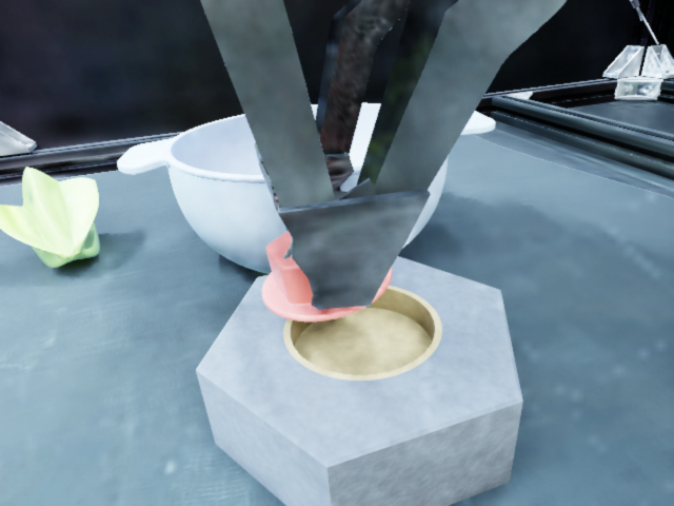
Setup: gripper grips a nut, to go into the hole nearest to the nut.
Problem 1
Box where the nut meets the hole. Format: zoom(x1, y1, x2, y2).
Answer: zoom(100, 120, 420, 440)
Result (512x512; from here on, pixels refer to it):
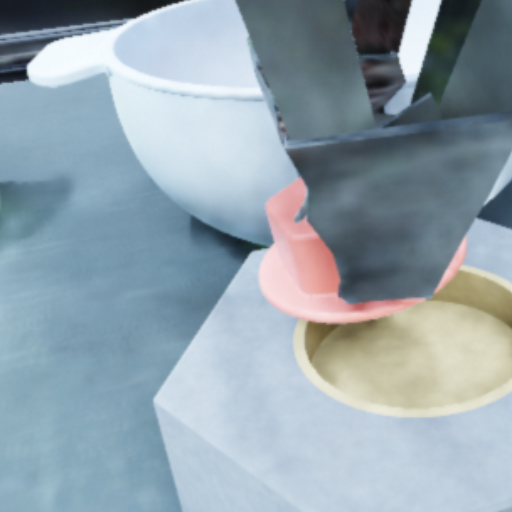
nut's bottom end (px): (363, 260)
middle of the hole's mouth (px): (418, 327)
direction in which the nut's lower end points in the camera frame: [0.18, 0.86, 0.48]
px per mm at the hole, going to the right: 6.0
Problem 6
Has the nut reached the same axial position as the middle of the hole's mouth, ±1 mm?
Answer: no
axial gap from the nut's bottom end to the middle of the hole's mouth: 0.0109 m
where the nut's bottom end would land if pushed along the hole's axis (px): (367, 314)
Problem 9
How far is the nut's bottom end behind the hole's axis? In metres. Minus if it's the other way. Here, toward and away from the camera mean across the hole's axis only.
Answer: 0.0047
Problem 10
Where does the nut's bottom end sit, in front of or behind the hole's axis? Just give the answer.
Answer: behind
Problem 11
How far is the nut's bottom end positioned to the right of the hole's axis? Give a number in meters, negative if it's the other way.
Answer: -0.0084
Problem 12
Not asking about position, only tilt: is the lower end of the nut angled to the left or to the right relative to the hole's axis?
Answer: right
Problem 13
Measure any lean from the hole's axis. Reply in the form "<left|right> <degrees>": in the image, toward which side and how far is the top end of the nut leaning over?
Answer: left 7
